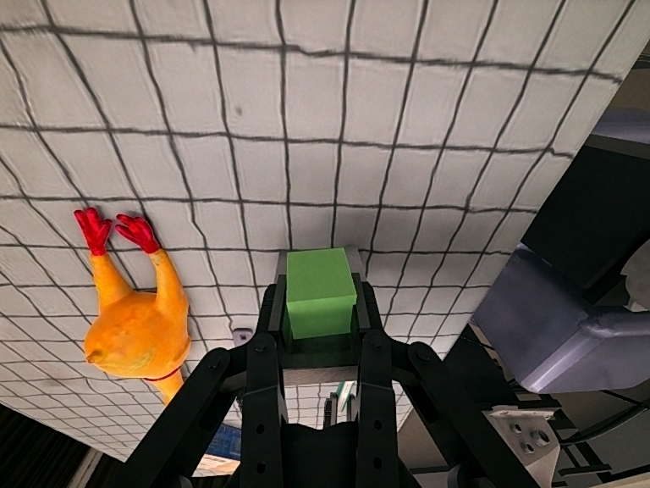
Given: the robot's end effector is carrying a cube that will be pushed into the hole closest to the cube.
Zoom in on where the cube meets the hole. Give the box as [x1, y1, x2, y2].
[260, 240, 420, 400]
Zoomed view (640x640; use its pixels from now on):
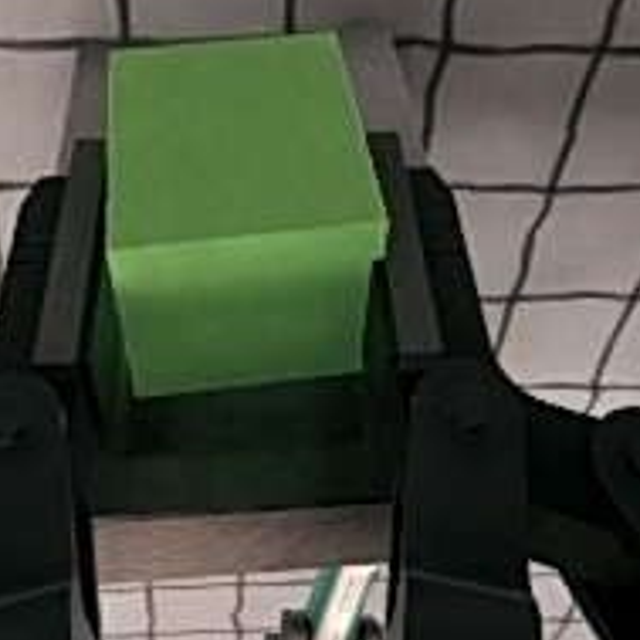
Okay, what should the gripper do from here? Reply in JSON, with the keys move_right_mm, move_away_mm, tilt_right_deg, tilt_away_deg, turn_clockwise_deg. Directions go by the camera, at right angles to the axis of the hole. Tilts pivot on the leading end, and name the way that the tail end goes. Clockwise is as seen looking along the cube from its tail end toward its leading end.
{"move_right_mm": -0.7, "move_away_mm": -4.5, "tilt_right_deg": -1, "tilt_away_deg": 4, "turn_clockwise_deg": 3}
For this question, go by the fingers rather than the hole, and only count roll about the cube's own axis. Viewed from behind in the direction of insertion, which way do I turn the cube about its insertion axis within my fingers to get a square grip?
Clockwise
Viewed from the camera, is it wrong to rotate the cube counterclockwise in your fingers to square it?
Yes
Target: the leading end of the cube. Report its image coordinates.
(240, 277)
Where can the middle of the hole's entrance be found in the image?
(239, 326)
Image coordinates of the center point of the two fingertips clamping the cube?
(238, 203)
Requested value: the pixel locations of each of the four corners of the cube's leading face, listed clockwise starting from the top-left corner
(132, 198), (325, 179), (369, 371), (135, 400)
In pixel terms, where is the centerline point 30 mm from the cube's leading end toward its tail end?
(236, 154)
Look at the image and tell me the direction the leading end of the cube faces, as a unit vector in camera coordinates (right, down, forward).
[0.01, 0.77, 0.64]
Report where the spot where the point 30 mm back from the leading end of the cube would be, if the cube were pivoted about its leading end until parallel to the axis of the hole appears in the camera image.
(233, 142)
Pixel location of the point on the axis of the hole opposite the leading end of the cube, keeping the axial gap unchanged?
(237, 301)
